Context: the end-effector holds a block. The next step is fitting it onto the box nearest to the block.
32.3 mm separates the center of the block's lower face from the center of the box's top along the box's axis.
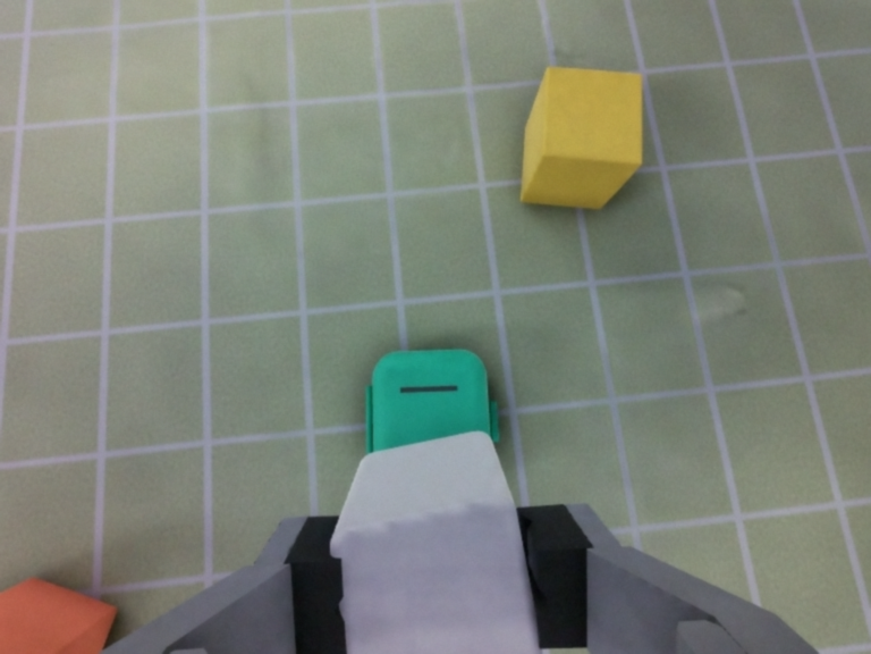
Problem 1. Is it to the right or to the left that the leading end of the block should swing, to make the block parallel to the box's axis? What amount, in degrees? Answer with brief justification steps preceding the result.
Leading end at (434, 504)
30 mm back along its center line: (441, 588)
If it were straight, that would be at (435, 552)
The difference has a component of 6.0 px to the right
At about 5.83 px/mm, that's 6.0 / 5.83 = 1.0 mm
Its back end leans asin(1.0 / 30) = 2° that way, so its leading end points to the left
Answer: Right, 2°

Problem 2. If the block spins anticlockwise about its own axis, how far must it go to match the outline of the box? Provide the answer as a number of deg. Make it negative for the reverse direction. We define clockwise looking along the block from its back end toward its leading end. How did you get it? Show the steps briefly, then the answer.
Across its leading end, its midline runs from (368, 518) to (500, 491)
Matched to the box, that would run from (367, 508) to (501, 500)
So it's rolled about 9° anticlockwise
Answer: -9

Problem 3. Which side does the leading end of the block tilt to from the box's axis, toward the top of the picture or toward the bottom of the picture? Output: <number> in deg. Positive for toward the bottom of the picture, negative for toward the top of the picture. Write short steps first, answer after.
Leading end at (434, 504)
30 mm back along its center line: (441, 588)
If it were straight, that would be at (435, 552)
The difference has a component of 37.1 px toward the bottom of the picture
At about 6.35 px/mm, that's 37.1 / 6.35 = 5.8 mm
Its back end leans asin(5.8 / 30) = 11° that way, so its leading end points toward the top of the picture
Answer: -11

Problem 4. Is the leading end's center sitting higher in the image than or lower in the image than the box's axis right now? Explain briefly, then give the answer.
Leading end at (434, 504), box at (430, 427)
Gap along the axis ≈ 32.3 mm
Pushed straight on, it lands at (434, 477)
Its miss has a component of 50.4 px toward the bottom of the picture
Scale that way ≈ 3.15 px/mm
Offset = 50.4 / 3.15 = 16.0 mm
Answer: Lower

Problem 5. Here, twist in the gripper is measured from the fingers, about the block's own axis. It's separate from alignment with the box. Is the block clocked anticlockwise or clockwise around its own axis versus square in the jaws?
Anticlockwise

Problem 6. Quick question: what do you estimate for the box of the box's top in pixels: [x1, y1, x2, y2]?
[376, 355, 488, 503]

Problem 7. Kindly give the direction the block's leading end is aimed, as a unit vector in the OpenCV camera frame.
[-0.04, -0.03, 1.00]
